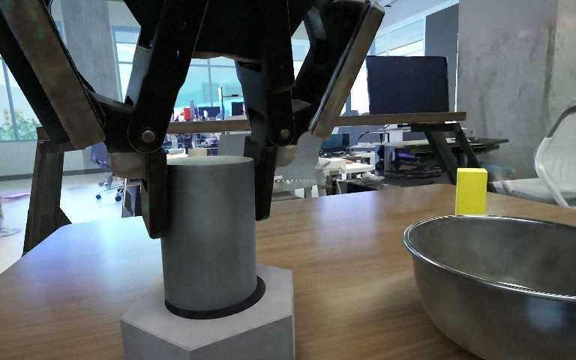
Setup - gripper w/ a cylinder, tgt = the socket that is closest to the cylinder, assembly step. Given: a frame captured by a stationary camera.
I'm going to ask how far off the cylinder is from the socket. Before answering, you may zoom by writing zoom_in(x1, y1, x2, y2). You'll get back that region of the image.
zoom_in(100, 110, 350, 360)
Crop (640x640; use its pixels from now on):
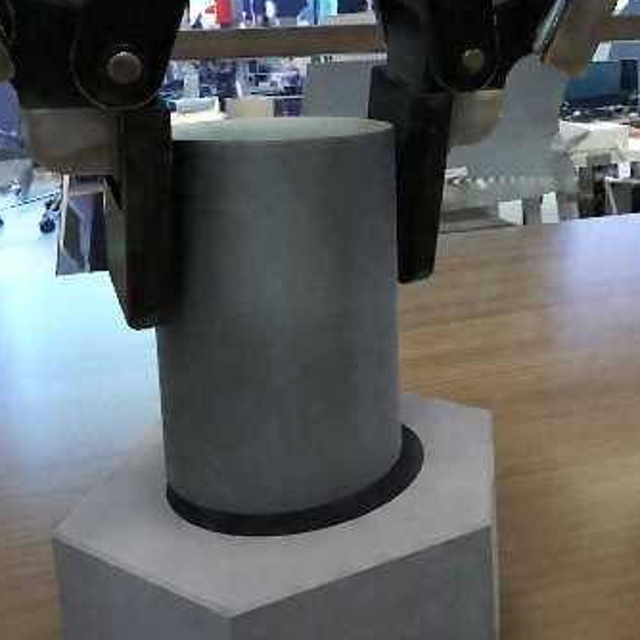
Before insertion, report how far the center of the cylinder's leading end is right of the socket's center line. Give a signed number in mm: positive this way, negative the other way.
-2.0
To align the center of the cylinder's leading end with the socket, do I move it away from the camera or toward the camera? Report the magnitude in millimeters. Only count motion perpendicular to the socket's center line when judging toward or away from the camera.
Toward, 1.7 mm
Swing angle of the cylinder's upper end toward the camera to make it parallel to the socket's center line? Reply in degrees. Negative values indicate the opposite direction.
-0.5
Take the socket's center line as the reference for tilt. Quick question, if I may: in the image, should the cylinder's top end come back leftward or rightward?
It should come back 1.8° leftward.
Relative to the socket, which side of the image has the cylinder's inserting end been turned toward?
Left
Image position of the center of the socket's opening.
(299, 463)
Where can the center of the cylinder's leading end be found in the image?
(287, 452)
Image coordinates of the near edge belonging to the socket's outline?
(305, 532)
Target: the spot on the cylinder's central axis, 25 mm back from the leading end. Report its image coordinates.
(281, 326)
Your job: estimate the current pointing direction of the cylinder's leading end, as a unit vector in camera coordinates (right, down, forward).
[0.01, 0.99, 0.16]
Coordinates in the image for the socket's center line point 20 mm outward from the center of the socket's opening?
(291, 362)
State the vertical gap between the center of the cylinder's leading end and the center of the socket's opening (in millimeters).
1.8 mm
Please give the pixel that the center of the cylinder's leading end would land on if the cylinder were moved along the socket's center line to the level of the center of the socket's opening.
(287, 461)
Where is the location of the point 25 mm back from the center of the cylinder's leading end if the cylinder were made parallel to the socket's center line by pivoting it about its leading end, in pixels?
(276, 326)
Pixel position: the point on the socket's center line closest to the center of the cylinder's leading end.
(298, 454)
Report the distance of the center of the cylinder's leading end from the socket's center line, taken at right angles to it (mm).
2.7 mm
